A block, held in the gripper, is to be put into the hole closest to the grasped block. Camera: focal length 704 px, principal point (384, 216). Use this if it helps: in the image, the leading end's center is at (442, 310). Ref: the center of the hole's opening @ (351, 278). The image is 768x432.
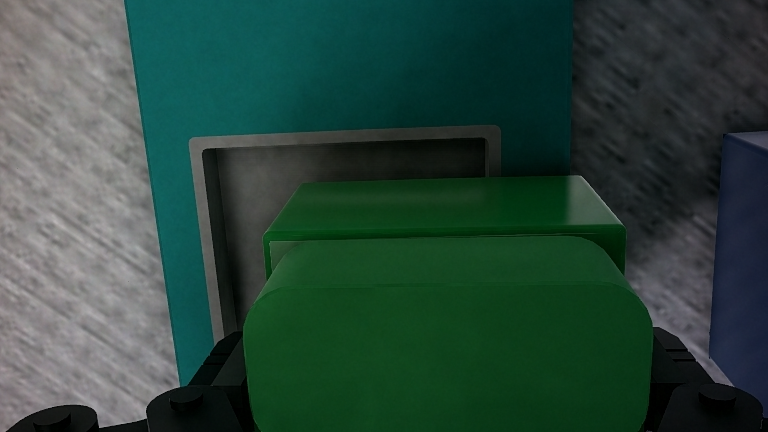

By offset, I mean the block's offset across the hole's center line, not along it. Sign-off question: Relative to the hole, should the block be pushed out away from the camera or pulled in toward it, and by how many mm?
In toward the camera, 4.6 mm
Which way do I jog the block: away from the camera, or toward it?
toward
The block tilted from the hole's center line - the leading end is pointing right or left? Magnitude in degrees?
0°
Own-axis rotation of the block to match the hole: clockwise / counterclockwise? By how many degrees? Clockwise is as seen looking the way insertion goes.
counterclockwise, 1°
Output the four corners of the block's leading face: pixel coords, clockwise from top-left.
(297, 182), (585, 174), (575, 429), (317, 429)
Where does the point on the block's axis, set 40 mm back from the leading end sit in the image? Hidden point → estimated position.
(444, 401)
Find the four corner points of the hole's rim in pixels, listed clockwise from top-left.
(200, 148), (488, 136), (491, 398), (232, 401)
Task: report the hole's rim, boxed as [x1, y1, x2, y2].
[200, 136, 491, 401]
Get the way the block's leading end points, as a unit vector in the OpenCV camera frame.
[0.07, -0.28, 0.96]
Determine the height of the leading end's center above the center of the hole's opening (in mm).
1.9 mm
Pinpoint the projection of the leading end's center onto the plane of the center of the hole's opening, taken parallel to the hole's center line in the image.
(441, 307)
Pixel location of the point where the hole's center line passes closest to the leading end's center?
(350, 281)
